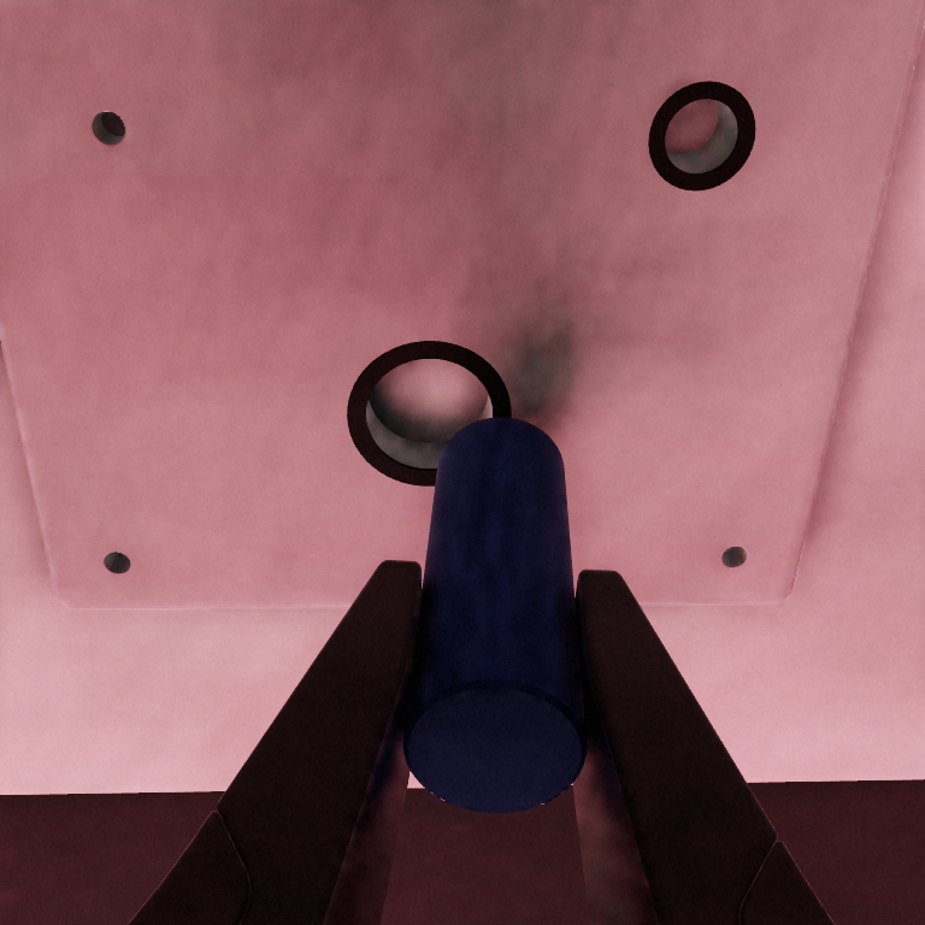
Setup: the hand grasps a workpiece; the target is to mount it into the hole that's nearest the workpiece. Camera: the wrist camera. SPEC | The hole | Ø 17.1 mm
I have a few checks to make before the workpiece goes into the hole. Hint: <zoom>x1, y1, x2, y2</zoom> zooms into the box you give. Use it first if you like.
<zoom>230, 250, 800, 820</zoom>
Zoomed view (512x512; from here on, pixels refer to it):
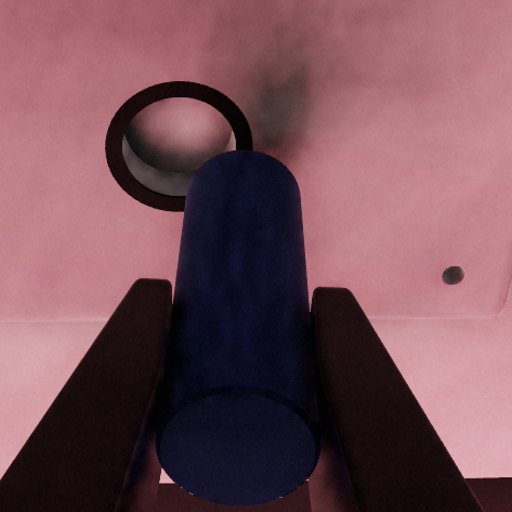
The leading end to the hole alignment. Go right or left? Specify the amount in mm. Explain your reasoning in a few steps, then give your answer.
Leading end at (243, 198), hole at (179, 149)
Gap along the axis ≈ 9.5 mm
Pushed straight in, it lands at (238, 166)
Its miss has a component of 57.2 px right
Scale that way ≈ 6.61 px/mm
Offset = 57.2 / 6.61 = 8.7 mm
=> 8.7 mm left
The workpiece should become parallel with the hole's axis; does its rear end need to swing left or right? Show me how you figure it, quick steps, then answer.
Leading end at (243, 198)
30 mm back along its center line: (240, 330)
If it were straight, that would be at (263, 331)
The difference has a component of 22.7 px left
At about 8.6 px/mm, that's 22.7 / 8.6 = 2.6 mm
Its rear end leans asin(2.6 / 30) = 5° that way, so its leading end points right
=> right
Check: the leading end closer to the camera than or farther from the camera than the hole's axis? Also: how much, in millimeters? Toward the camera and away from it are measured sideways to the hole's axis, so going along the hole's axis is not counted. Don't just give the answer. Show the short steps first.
Leading end at (243, 198), hole at (179, 149)
Gap along the axis ≈ 9.5 mm
Pushed straight in, it lands at (238, 166)
Its miss has a component of 23.2 px farther from the camera
Scale that way ≈ 5.8 px/mm
Offset = 23.2 / 5.8 = 4.0 mm
=> 4.0 mm farther
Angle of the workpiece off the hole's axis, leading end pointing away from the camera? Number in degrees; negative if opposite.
+1
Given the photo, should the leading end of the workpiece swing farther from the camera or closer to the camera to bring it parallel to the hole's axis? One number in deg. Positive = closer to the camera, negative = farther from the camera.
+1
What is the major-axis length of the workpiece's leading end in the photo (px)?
114
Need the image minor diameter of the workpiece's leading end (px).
97
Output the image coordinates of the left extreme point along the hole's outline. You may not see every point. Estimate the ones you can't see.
(122, 154)
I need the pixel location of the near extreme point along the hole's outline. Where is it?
(173, 97)
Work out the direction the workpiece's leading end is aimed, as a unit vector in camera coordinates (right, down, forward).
[0.04, -0.50, 0.86]
